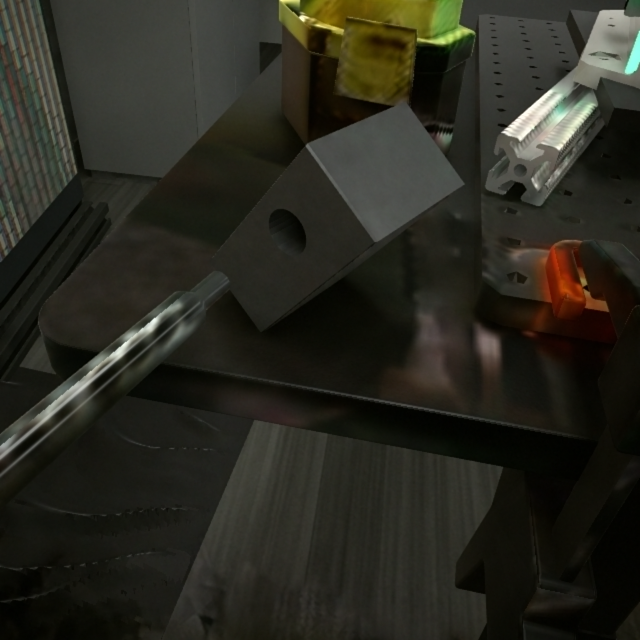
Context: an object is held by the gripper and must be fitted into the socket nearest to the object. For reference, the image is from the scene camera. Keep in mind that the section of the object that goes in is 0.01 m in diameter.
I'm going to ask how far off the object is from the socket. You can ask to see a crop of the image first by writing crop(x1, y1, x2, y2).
crop(90, 170, 360, 440)
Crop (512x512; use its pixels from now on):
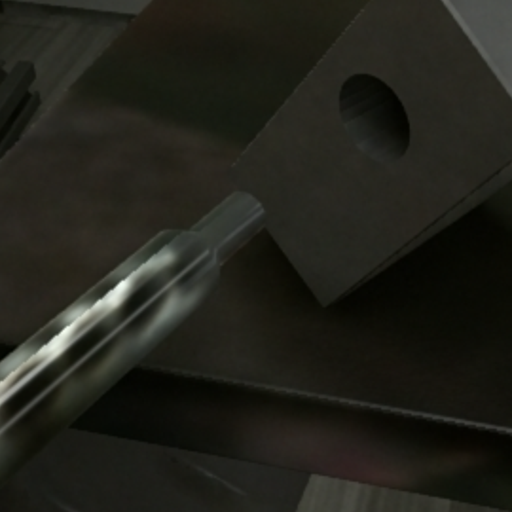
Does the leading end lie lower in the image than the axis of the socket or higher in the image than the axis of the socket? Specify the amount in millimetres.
2.6 mm lower
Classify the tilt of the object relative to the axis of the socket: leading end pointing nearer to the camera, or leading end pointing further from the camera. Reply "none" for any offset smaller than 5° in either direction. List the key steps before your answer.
If it were straight, the object would be seen about 57° from end-on
It's seen about 50° from end-on
Its back end leans 57 - 50 = 7° nearer to the camera, so its leading end points further from the camera
Final answer: further
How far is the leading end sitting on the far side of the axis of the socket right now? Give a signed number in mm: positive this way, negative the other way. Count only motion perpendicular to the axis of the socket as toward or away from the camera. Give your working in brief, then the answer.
Leading end at (247, 211), socket at (373, 118)
Gap along the axis ≈ 28.4 mm
Pushed straight in, it lands at (387, 131)
Its miss has a component of 6.3 px nearer to the camera
Scale that way ≈ 4.38 px/mm
Offset = 6.3 / 4.38 = 1.4 mm
Final answer: -1.4
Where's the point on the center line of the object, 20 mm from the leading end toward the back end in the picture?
(150, 294)
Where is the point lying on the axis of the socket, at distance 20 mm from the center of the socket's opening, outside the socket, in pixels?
(277, 171)
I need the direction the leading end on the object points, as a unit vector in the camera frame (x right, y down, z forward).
[0.47, -0.55, 0.69]
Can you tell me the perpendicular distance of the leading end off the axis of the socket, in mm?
3.0
